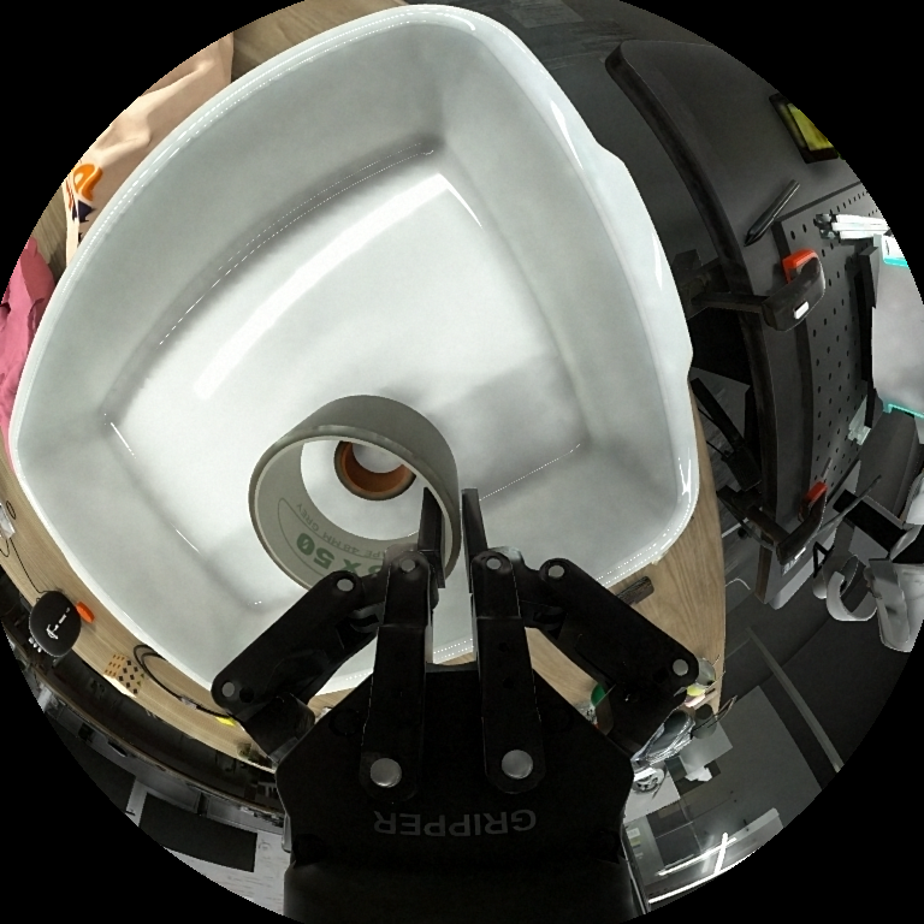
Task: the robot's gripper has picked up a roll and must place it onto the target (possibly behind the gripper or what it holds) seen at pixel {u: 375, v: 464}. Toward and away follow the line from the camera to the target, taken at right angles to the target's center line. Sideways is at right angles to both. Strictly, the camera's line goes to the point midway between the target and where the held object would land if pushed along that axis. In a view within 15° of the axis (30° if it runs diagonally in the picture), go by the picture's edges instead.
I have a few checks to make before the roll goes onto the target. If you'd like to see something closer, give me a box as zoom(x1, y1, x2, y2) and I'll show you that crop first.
zoom(230, 350, 500, 620)
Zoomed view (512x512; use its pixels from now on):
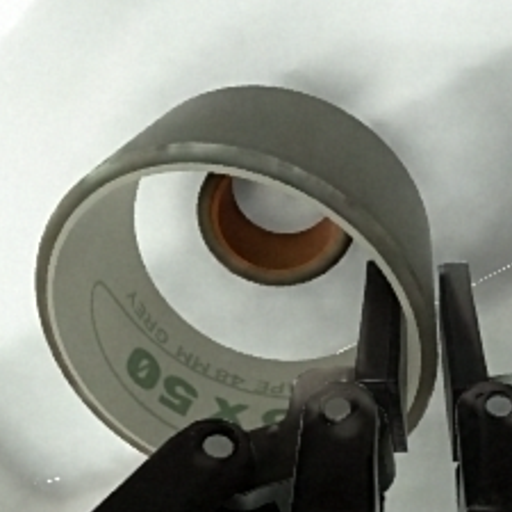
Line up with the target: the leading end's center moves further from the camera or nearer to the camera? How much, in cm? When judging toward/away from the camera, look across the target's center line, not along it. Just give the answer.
Nearer, 0.1 cm
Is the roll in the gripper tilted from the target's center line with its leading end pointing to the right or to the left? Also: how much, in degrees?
Right, 4°
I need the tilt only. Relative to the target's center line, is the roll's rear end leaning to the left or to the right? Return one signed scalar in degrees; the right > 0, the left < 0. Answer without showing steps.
-4
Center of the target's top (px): [275, 216]
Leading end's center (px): [268, 244]
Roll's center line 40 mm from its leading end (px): [231, 328]
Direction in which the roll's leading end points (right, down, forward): [-0.04, -0.40, 0.92]
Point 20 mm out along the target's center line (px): [266, 249]
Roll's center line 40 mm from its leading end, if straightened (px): [245, 332]
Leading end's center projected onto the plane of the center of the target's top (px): [275, 218]
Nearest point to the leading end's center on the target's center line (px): [268, 242]
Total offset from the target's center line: 0.1 cm
